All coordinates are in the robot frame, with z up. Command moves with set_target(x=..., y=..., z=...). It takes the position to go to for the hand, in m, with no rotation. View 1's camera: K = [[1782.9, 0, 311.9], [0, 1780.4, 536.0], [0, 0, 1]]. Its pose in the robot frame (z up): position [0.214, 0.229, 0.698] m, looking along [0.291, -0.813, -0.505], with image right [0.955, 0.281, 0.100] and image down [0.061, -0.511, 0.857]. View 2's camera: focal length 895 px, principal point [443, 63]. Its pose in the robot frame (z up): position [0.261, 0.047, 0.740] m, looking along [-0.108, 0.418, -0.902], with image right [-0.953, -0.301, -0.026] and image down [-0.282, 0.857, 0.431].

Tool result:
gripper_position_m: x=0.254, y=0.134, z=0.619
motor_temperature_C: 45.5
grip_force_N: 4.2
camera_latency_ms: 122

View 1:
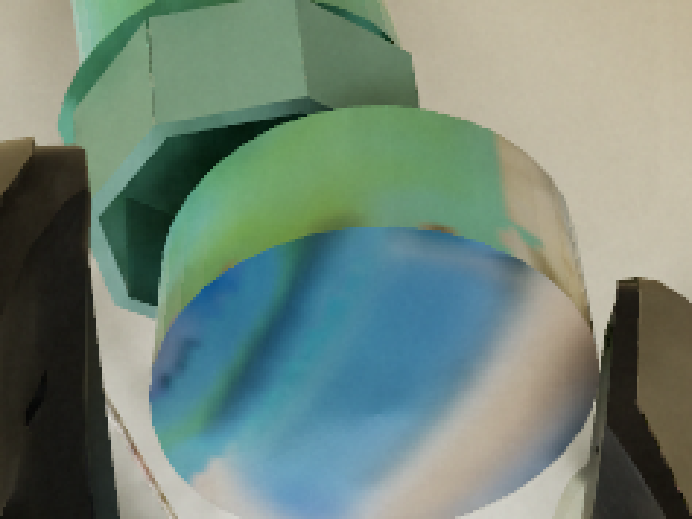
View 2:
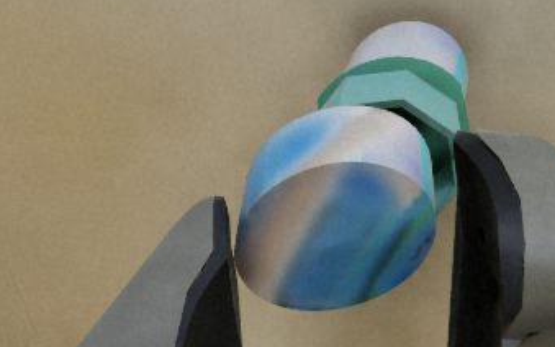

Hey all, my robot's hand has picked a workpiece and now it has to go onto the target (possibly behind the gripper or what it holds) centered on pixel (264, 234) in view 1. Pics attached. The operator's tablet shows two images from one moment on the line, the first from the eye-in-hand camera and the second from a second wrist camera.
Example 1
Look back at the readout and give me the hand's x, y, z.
x=0.254, y=0.134, z=0.619
